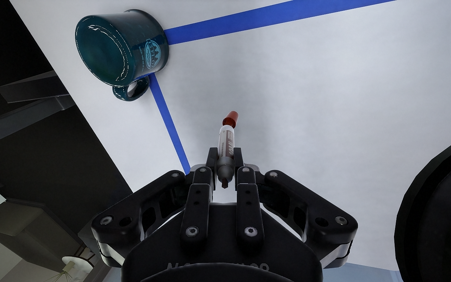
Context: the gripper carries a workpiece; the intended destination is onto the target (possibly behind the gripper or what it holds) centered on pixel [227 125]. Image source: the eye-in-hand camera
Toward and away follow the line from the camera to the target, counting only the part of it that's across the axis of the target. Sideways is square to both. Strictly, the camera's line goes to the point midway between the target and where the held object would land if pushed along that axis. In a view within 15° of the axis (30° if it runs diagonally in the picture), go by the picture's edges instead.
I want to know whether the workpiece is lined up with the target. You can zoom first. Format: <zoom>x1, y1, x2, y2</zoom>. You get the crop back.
<zoom>180, 90, 280, 190</zoom>
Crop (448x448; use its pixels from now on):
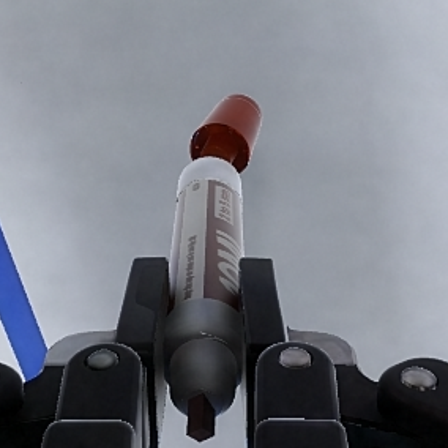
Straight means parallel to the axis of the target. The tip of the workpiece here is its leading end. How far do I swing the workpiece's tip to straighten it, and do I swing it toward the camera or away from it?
17°, toward the camera
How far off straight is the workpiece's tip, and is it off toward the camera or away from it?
17°, away from the camera
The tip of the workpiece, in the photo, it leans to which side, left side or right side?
left
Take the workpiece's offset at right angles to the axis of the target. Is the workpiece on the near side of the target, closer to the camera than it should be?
No
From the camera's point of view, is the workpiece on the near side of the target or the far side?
The far side.
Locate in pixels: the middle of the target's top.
(214, 160)
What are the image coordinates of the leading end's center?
(209, 186)
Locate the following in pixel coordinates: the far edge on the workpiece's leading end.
(197, 212)
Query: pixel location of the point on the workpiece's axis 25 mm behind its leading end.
(208, 222)
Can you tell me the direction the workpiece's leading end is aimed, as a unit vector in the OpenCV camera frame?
[0.02, -0.41, 0.91]
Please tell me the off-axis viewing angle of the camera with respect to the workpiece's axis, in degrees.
22
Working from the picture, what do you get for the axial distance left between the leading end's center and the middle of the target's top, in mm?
9.1
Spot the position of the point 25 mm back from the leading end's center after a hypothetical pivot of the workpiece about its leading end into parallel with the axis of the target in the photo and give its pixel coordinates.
(182, 236)
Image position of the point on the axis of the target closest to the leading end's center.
(205, 176)
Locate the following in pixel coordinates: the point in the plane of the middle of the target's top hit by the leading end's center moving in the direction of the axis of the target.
(218, 169)
